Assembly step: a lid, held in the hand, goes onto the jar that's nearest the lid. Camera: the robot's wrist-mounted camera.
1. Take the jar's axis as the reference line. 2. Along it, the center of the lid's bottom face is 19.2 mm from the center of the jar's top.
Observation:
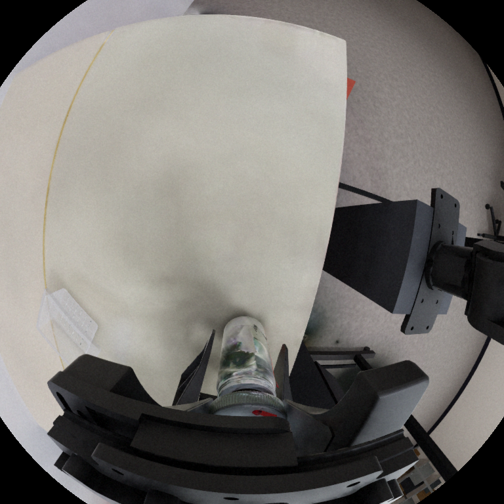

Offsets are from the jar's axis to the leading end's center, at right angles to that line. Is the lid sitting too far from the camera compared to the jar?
No
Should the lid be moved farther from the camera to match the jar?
Yes
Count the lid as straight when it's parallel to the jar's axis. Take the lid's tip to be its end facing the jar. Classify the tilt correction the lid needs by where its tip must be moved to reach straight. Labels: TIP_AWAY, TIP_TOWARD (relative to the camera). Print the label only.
TIP_AWAY
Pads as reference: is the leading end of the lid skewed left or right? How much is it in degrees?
Can't tell exactly from this view: probably between 16° left and 44° right. A closer look or another angle would help.
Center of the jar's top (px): (246, 402)
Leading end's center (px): (247, 413)
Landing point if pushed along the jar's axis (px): (246, 394)
